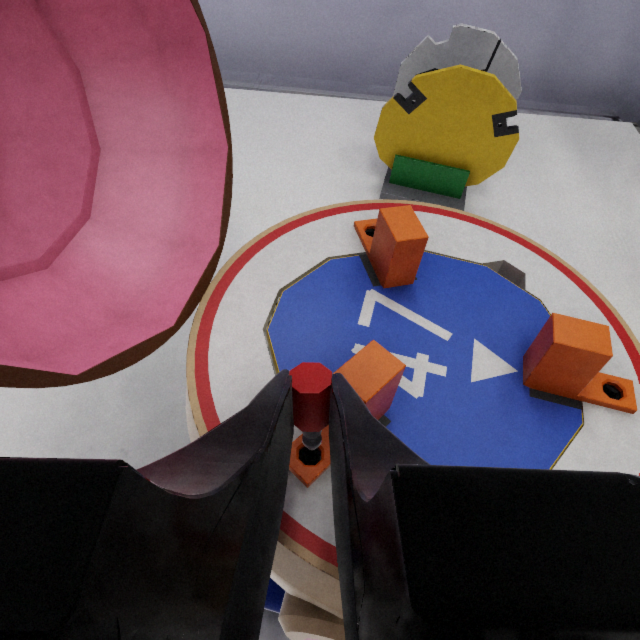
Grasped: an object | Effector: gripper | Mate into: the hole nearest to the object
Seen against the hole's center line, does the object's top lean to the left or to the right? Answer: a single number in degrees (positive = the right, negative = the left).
-7
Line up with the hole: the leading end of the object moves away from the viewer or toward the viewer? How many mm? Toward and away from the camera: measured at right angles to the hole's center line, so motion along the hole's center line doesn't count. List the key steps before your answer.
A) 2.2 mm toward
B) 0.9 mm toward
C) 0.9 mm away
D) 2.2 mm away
Bottom at [312, 447], hole at [310, 453]
Gap along the axis ≈ 9.3 mm
Pushed straight in, it lands at [310, 459]
Its miss has a component of 6.4 px toward the viewer
Scale that way ≈ 2.86 px/mm
Offset = 6.4 / 2.86 = 2.2 mm
Answer: D
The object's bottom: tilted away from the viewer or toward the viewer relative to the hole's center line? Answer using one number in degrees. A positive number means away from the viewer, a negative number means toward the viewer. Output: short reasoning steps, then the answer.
If it were straight, the object would be seen about 26° from end-on
It's seen about 37° from end-on
Its top leans 37 - 26 = 11° away from the viewer, so its bottom points toward the viewer
Answer: -11
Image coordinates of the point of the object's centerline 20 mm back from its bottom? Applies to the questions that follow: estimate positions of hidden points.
[311, 404]
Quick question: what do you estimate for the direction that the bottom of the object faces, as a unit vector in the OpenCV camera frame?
[0.01, 0.77, 0.64]
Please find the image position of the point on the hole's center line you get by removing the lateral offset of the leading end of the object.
[312, 440]
